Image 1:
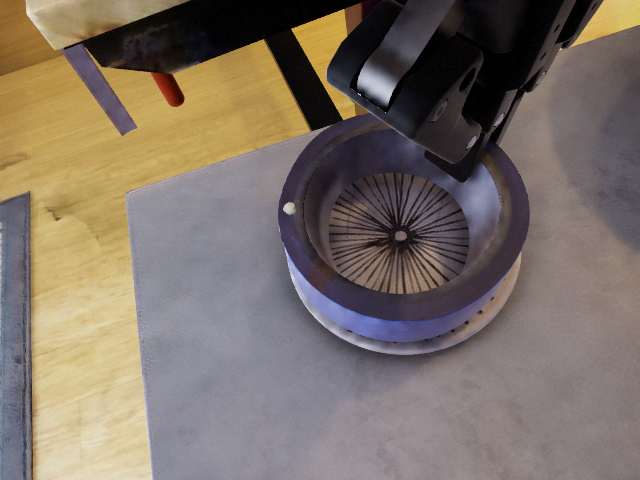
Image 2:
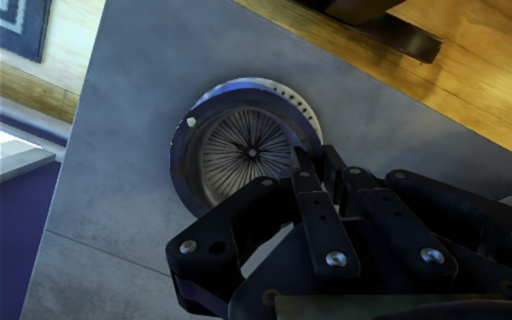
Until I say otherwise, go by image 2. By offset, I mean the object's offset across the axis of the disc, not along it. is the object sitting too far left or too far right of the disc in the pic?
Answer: too far left
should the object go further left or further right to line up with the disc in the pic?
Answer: further right
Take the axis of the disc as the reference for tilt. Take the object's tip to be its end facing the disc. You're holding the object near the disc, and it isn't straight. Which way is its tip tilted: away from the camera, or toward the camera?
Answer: toward
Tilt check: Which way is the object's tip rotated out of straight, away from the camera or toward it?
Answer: The tip is rotated 2° toward the camera.
